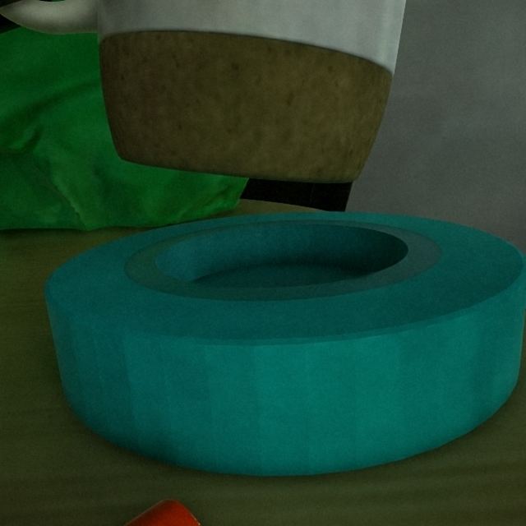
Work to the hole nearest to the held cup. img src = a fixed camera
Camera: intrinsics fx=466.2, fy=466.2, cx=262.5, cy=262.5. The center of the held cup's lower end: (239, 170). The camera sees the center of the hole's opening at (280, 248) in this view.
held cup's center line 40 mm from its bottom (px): (250, 35)
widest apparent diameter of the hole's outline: 252 px
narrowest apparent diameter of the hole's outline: 62 px
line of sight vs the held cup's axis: 87 degrees
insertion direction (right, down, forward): [0.06, 0.96, 0.27]
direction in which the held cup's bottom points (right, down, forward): [-0.10, 0.97, 0.24]
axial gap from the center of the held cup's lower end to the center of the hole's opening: 27.4 mm
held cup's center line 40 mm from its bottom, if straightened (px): (229, 33)
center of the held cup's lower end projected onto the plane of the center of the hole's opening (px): (245, 253)
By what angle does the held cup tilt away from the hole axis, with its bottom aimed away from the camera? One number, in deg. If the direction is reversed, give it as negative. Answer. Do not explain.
-2
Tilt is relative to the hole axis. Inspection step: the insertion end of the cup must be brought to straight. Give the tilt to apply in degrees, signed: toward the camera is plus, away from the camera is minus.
-2°
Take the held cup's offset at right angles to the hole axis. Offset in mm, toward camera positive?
4.1 mm
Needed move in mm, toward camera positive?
-4.1 mm
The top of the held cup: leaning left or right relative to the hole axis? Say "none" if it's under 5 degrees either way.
right
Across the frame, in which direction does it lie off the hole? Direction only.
left
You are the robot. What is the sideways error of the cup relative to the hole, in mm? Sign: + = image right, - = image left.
-11.9 mm
